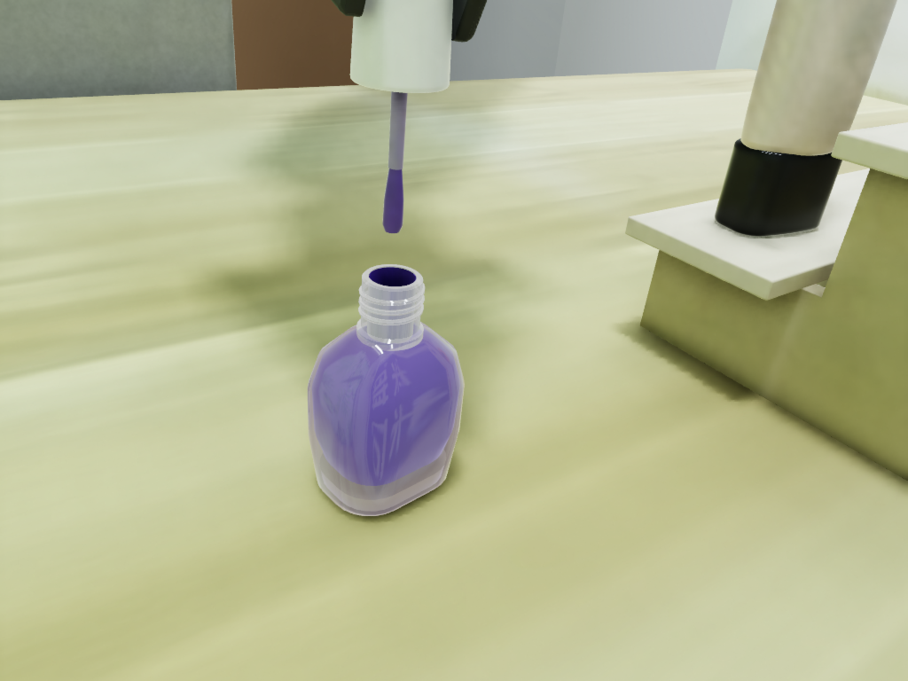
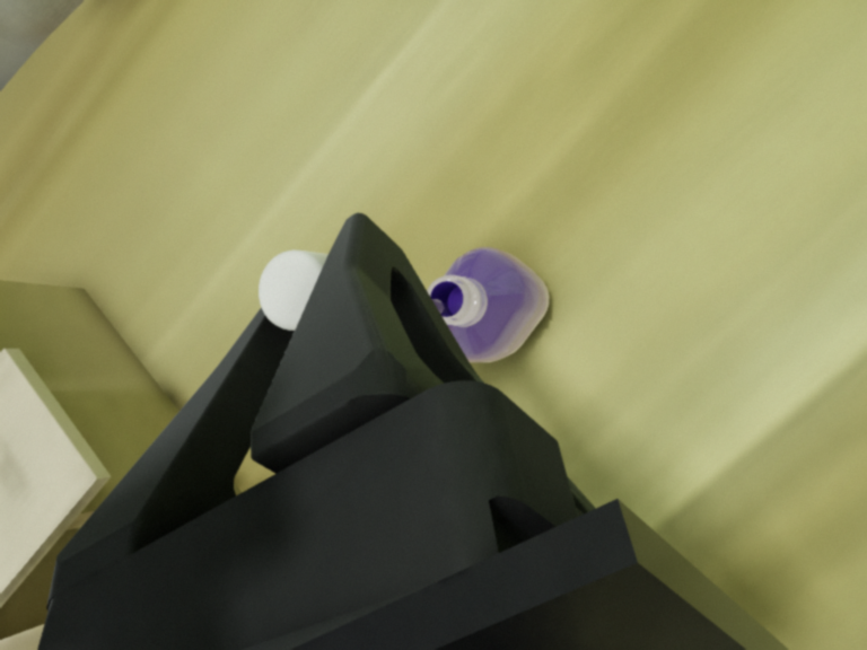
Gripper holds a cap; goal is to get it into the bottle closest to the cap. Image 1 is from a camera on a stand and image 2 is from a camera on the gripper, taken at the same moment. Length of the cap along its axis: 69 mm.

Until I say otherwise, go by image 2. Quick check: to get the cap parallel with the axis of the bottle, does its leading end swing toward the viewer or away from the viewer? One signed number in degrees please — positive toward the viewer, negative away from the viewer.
0

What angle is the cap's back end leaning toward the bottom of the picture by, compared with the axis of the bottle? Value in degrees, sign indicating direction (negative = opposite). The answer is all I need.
1

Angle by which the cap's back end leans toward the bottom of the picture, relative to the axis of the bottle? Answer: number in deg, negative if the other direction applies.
1

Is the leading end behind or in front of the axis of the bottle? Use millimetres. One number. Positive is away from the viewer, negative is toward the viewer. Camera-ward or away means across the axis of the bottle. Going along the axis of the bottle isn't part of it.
-1.6

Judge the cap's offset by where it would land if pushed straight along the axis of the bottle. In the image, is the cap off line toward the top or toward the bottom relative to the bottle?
Toward the bottom

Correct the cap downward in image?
No
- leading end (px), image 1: (392, 231)
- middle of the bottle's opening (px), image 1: (392, 276)
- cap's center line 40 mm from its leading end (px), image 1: (403, 5)
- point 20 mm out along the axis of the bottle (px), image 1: (397, 176)
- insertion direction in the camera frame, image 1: [-0.09, 0.86, 0.50]
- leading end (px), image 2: (438, 307)
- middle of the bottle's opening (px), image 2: (446, 298)
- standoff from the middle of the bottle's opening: 8.2 mm
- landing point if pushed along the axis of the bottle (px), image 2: (450, 309)
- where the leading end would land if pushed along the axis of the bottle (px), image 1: (390, 269)

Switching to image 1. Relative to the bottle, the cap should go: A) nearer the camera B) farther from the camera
A

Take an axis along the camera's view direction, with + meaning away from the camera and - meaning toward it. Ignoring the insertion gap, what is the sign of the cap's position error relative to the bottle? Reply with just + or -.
+

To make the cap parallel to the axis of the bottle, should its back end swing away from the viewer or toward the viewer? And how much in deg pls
0°
